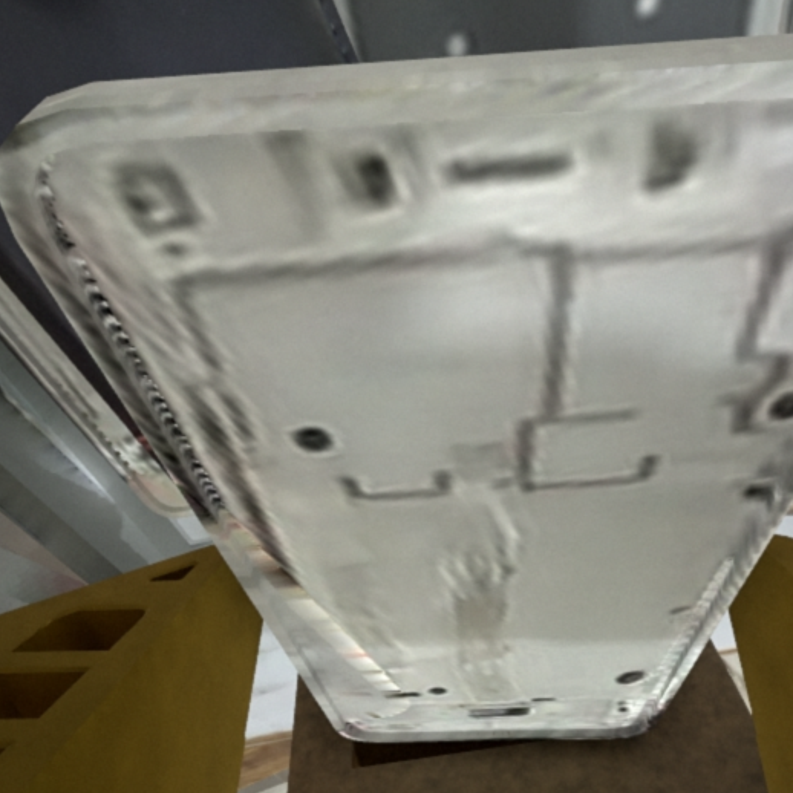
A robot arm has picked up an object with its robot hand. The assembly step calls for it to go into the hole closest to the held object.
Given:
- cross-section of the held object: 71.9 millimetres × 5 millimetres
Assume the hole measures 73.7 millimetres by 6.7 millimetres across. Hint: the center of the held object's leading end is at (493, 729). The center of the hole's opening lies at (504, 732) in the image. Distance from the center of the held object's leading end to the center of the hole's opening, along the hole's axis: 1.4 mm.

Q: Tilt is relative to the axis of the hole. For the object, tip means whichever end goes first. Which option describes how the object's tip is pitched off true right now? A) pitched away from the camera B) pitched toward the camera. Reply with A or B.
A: A
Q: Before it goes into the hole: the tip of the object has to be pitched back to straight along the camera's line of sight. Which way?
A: Toward the lens
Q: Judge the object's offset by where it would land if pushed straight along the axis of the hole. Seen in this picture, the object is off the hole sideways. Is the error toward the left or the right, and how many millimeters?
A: Toward the left, 2.6 mm
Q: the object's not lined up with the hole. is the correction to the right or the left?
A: to the right
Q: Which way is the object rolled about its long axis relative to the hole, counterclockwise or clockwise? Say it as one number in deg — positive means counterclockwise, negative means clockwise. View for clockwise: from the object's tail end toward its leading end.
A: -7
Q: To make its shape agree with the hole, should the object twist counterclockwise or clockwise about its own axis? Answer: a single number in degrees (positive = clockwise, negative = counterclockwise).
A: -7
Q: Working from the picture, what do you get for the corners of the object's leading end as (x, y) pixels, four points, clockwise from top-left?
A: (362, 720), (627, 715), (631, 738), (360, 742)
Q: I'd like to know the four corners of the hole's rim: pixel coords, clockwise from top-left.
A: (351, 740), (648, 697), (659, 723), (351, 768)
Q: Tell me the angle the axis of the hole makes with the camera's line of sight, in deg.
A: 28 degrees
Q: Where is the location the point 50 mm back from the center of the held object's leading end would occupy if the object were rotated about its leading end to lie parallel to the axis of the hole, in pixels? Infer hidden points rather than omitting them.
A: (487, 592)
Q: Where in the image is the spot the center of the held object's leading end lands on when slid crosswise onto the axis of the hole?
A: (504, 729)
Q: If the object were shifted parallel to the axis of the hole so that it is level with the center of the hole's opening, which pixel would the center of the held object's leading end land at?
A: (493, 732)
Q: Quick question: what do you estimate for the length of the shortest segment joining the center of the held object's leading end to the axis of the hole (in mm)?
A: 2.6 mm
